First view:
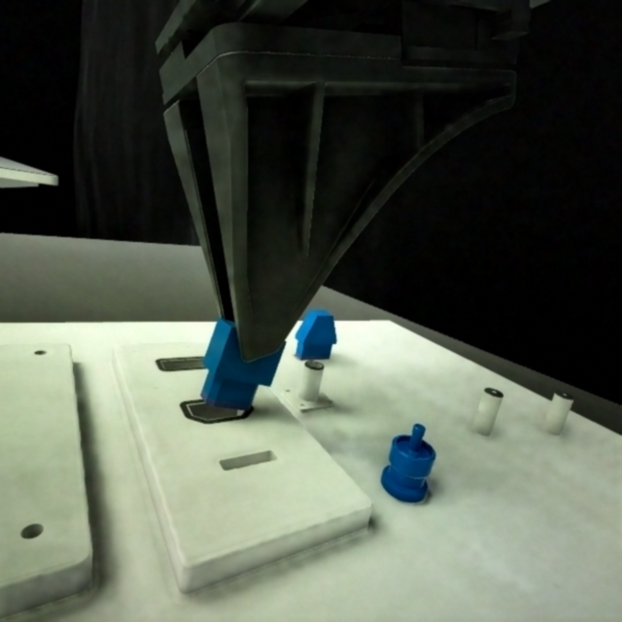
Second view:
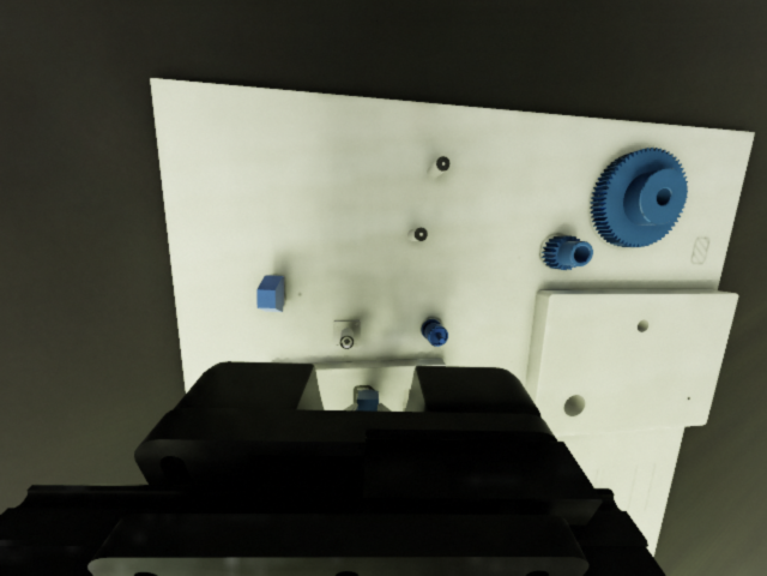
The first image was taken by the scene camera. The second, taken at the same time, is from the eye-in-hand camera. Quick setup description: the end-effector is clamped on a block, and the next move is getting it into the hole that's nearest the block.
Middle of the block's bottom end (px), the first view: (226, 403)
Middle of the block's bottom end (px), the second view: (368, 402)
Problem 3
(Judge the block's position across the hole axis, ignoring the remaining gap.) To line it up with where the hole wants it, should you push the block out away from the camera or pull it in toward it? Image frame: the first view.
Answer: Push out
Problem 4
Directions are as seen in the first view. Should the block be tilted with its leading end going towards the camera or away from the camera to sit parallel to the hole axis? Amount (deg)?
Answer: 10.7° away
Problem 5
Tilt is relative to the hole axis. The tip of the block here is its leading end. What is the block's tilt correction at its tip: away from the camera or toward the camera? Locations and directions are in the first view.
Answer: The tip needs 10.7° away from the camera.
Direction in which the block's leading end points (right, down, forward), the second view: [-0.04, 0.09, 1.00]
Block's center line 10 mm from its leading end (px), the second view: (368, 408)
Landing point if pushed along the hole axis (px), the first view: (225, 411)
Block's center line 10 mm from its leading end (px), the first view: (236, 376)
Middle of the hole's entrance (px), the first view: (219, 409)
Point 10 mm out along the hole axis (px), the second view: (366, 411)
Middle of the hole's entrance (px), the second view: (365, 402)
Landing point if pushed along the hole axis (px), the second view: (368, 399)
